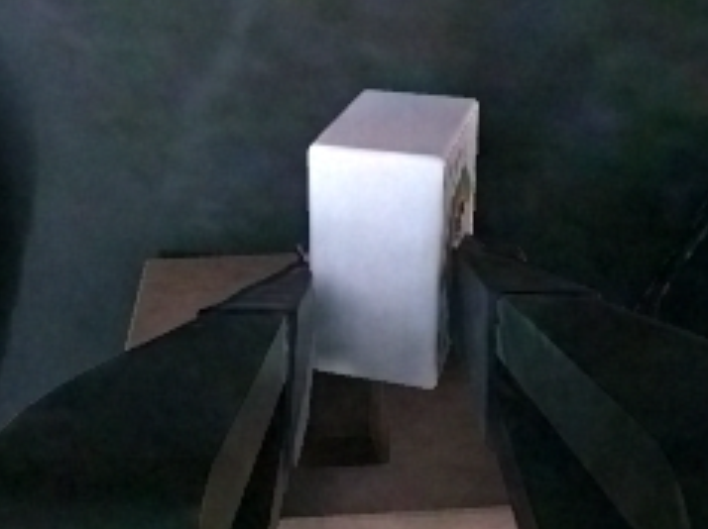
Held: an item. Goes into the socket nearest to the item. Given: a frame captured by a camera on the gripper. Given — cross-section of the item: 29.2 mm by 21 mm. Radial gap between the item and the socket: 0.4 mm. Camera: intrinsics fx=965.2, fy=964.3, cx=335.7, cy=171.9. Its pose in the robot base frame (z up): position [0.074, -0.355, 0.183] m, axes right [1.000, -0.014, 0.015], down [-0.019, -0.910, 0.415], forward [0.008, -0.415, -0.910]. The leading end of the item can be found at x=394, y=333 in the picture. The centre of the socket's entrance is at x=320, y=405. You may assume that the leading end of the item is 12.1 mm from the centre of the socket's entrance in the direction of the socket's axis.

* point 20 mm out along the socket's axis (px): x=317, y=301
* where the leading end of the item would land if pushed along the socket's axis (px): x=393, y=394

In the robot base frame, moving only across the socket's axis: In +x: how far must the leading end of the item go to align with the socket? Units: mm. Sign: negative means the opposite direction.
-12.4

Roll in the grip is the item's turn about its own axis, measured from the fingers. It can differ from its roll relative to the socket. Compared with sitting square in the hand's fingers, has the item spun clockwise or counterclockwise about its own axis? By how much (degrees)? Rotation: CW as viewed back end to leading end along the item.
clockwise, 18°

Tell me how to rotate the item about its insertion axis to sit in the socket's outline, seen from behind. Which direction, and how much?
Counterclockwise, 21 degrees

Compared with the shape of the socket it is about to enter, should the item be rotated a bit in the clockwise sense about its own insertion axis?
No

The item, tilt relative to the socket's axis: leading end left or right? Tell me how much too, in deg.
left, 1°

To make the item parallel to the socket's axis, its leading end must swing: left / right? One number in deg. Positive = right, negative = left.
1

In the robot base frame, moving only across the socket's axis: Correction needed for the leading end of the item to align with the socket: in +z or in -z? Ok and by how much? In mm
+z, 2.5 mm

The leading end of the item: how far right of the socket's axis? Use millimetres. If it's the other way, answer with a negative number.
12.3

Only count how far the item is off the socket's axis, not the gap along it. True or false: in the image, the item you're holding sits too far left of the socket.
False

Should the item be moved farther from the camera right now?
No

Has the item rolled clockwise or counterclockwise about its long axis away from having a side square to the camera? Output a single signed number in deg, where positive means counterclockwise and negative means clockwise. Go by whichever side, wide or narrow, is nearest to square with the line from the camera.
-13

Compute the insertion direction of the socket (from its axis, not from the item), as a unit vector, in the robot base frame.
[0.00, -1.00, 0.00]

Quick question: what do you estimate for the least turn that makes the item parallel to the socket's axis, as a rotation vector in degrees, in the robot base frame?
[3, 0, 1]

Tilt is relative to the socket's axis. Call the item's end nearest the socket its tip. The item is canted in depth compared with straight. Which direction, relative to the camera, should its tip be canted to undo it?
Away from the camera
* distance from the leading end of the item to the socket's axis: 12.6 mm
